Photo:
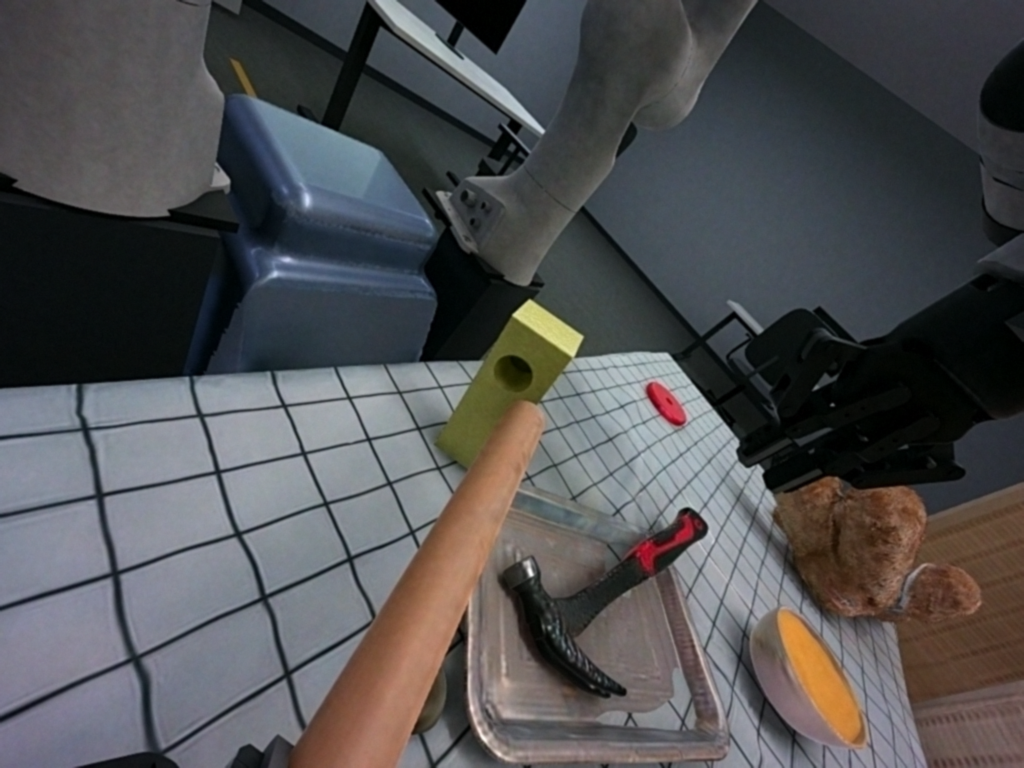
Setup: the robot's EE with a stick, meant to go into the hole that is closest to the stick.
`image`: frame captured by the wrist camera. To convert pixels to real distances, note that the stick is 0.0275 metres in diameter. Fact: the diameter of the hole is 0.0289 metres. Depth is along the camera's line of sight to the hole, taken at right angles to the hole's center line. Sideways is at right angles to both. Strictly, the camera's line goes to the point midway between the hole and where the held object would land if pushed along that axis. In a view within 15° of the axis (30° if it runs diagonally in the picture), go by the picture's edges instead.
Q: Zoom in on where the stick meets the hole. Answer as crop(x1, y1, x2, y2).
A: crop(430, 360, 660, 590)
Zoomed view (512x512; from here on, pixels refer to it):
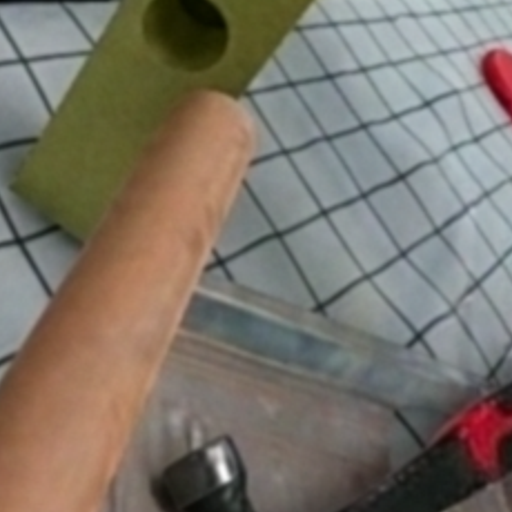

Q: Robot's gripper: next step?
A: Move the stick 23.4 mm left and 6.8 mm to the near side. Then slide it straight in.
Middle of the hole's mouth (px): [184, 31]
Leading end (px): [212, 129]
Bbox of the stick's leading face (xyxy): [168, 88, 257, 168]
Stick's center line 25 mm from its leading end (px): [187, 177]
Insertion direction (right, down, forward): [0.31, -0.43, 0.85]
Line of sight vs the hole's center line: 31°
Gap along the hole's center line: 27.3 mm
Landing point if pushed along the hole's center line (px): [236, 86]
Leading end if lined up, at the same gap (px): [156, 69]
